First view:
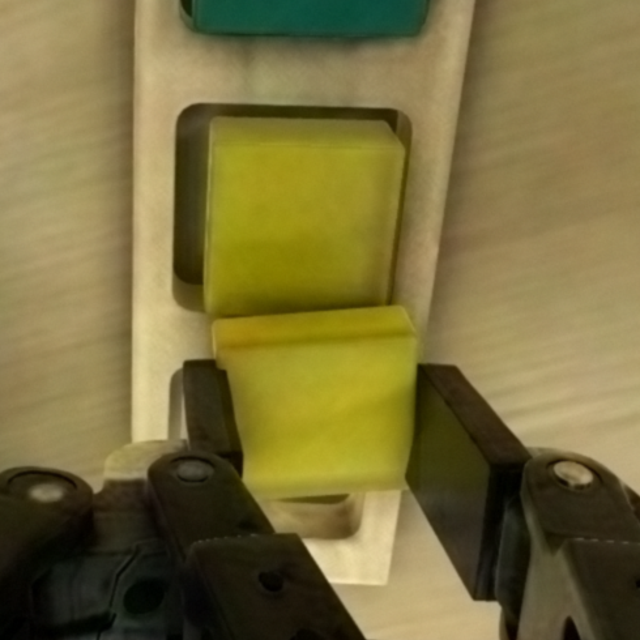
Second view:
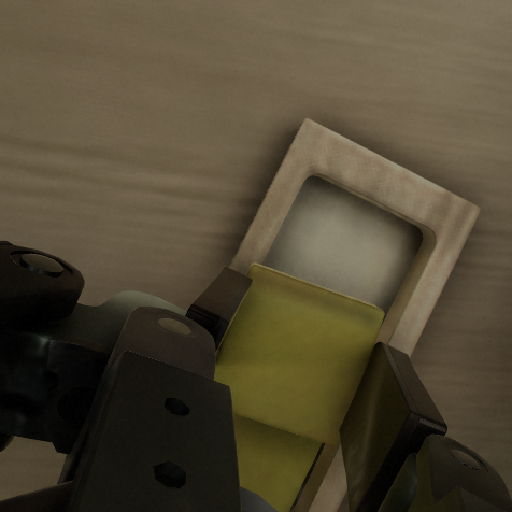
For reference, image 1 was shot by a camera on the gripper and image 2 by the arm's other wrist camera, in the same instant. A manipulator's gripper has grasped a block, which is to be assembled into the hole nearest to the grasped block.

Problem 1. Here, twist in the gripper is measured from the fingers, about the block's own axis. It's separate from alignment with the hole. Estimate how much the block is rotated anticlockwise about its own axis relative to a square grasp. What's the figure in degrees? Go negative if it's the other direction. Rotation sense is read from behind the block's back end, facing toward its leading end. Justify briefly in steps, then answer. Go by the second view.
Across its leading end, its midline runs from (228, 324) to (355, 368)
Square in the fingers, that would run from (231, 317) to (352, 374)
So it's rolled about 6° anticlockwise
Answer: +6
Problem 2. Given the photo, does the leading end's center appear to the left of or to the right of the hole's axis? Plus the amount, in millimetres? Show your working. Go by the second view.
Leading end at (292, 346), hole at (344, 268)
Gap along the axis ≈ 9.9 mm
Pushed straight in, it lands at (290, 335)
Its miss has a component of 54.1 px to the left
Scale that way ≈ 3.8 px/mm
Offset = 54.1 / 3.8 = 14.2 mm
Answer: left, 14.2 mm
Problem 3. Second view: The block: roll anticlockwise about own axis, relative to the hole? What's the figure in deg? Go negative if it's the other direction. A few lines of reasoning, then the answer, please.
Across its leading end, its midline runs from (228, 324) to (355, 368)
Matched to the hole, that would run from (231, 317) to (352, 374)
So it's rolled about 6° anticlockwise
Answer: +6
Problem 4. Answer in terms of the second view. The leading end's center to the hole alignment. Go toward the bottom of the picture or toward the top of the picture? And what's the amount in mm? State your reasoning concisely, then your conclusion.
Leading end at (292, 346), hole at (344, 268)
Gap along the axis ≈ 9.9 mm
Pushed straight in, it lands at (290, 335)
Its miss has a component of 66.0 px toward the bottom of the picture
Scale that way ≈ 3.81 px/mm
Offset = 66.0 / 3.81 = 17.3 mm
Answer: up, 17.3 mm
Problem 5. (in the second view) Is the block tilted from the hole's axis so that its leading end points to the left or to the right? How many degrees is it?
right, 1 degree
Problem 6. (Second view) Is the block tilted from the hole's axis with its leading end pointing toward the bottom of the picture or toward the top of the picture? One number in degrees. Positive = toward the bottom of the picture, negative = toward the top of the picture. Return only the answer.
+5
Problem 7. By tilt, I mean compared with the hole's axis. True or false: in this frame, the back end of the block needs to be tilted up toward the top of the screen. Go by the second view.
False
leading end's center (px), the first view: (308, 387)
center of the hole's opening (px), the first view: (267, 456)
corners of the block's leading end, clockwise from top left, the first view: (211, 317), (403, 302), (398, 452), (221, 464)
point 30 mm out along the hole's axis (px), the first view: (280, 559)
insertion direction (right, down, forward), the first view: [0.07, -0.40, 0.91]
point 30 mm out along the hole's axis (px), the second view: (367, 288)
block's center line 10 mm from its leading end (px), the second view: (295, 355)
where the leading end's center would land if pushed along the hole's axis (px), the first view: (302, 359)
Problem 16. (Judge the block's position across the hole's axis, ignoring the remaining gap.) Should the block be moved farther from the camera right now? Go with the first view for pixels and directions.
Yes
